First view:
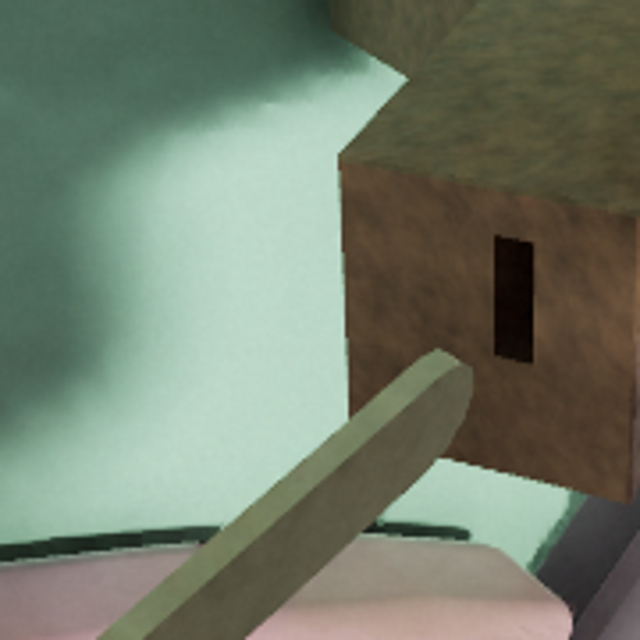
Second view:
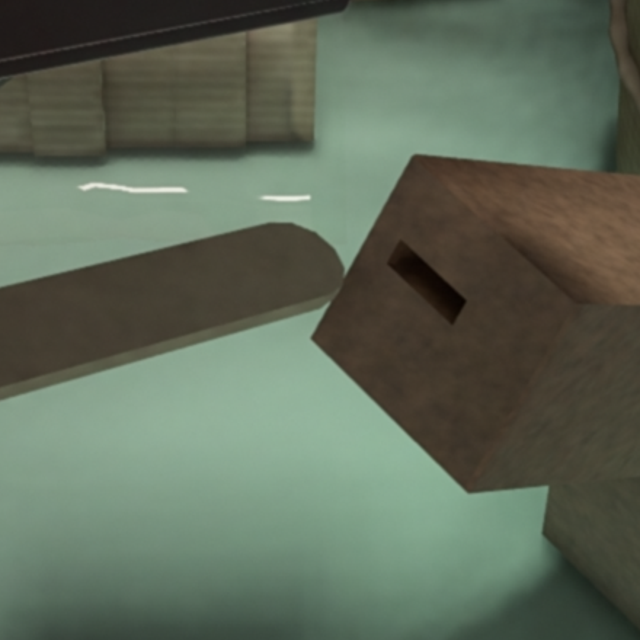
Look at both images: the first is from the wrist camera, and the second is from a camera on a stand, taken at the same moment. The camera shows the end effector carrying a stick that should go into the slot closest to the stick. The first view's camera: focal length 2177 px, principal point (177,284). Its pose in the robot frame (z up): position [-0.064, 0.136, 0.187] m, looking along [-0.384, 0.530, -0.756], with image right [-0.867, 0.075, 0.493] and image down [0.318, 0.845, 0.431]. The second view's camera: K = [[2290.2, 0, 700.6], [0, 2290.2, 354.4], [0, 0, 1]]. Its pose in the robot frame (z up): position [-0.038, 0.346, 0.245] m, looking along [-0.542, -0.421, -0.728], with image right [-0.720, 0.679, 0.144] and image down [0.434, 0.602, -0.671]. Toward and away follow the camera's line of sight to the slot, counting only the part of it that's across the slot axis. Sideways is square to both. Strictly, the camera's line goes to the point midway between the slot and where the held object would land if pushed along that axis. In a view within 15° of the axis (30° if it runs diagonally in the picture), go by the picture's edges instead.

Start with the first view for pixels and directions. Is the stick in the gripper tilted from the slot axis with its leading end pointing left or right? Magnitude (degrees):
10° right
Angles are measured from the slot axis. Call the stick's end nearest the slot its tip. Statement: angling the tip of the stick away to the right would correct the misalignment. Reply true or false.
false
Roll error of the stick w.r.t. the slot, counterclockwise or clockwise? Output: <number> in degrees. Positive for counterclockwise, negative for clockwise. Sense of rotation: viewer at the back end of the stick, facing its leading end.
-11
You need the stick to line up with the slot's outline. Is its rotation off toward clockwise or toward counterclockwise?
It's off toward clockwise.
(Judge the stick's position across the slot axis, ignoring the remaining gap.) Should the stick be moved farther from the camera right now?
Yes
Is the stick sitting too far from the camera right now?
No
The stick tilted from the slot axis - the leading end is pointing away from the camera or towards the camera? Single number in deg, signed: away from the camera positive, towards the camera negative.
-9
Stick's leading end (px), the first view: (462,381)
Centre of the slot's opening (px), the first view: (513,300)
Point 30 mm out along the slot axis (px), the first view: (345,534)
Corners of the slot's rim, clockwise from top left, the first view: (493,234), (534,242), (532,364), (493,355)
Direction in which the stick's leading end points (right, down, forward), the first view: [0.65, -0.49, 0.58]
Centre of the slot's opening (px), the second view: (426,281)
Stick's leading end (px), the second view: (330,255)
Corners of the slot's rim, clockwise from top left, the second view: (400,238), (467,300), (452,325), (386,263)
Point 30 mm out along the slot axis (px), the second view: (215,276)
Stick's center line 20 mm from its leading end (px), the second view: (171,298)
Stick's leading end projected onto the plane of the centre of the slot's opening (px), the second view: (421,259)
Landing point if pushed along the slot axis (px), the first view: (532,283)
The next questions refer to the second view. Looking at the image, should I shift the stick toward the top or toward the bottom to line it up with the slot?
Shift it toward the bottom of the image.
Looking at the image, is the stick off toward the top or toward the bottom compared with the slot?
It's off toward the top of the image.
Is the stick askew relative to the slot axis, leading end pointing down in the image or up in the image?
Up
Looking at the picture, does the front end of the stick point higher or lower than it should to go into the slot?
higher
